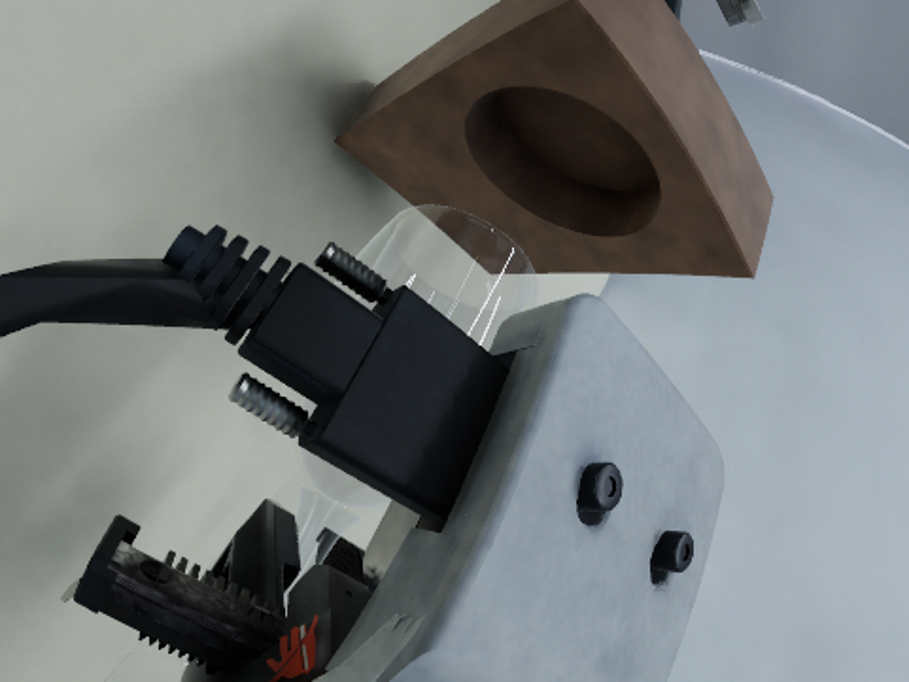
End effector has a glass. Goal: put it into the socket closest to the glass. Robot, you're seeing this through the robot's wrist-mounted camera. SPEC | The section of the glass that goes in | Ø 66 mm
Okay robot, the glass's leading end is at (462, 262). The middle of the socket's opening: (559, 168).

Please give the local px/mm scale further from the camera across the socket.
1.7

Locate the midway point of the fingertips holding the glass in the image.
(298, 521)

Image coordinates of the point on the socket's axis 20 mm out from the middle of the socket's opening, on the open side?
(536, 212)

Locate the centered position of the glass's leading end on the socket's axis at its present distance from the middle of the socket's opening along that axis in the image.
(517, 247)

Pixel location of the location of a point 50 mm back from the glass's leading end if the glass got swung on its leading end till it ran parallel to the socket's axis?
(393, 380)

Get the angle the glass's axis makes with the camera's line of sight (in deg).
57 degrees

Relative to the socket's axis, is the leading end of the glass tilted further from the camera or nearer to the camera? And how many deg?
Further, 10 degrees

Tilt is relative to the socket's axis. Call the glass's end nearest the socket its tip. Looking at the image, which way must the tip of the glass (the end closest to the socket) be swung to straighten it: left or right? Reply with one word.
right

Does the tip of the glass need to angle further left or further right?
Further right

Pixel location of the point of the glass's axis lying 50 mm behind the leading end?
(399, 377)

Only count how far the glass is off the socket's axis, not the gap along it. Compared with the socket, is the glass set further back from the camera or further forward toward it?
Further back

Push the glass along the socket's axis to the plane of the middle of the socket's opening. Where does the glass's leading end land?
(502, 192)
